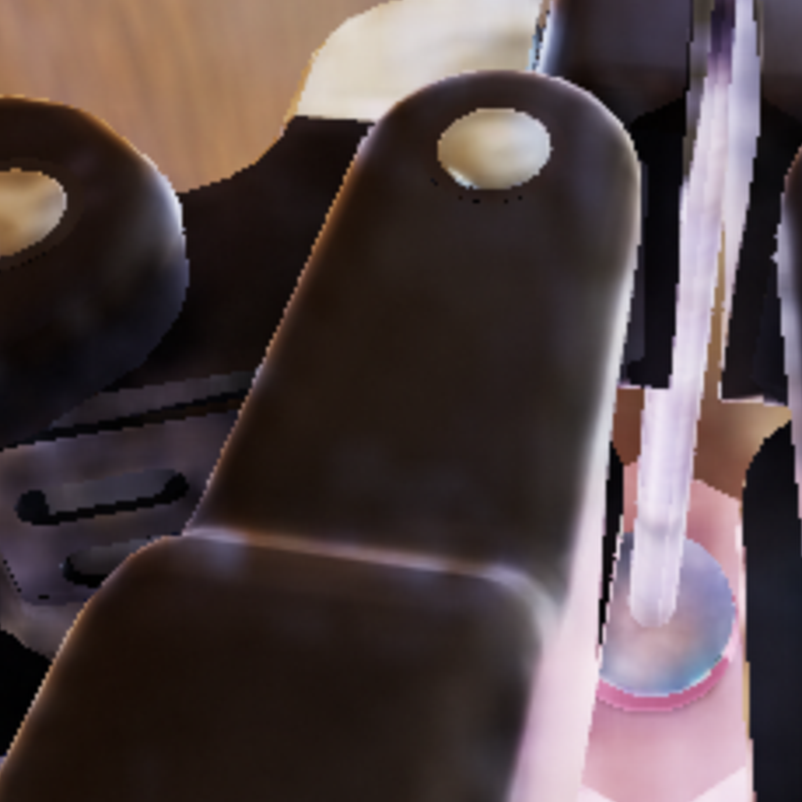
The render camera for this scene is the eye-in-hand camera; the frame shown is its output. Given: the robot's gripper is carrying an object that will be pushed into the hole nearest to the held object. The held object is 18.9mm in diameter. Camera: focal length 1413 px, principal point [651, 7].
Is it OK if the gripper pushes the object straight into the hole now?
No. Swing the object's rear end 3 deg left and 5 deg away from the camera, pivoting on its bottom. Then slide it straight in.
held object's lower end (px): [651, 613]
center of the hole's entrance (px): [649, 621]
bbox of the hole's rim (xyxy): [559, 540, 738, 711]
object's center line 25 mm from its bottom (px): [661, 506]
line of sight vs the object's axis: 24 deg
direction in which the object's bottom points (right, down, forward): [-0.04, 0.73, 0.68]
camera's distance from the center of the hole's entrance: 17.9 cm
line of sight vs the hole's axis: 29 deg
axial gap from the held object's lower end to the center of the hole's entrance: 2.1 mm
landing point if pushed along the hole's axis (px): [651, 622]
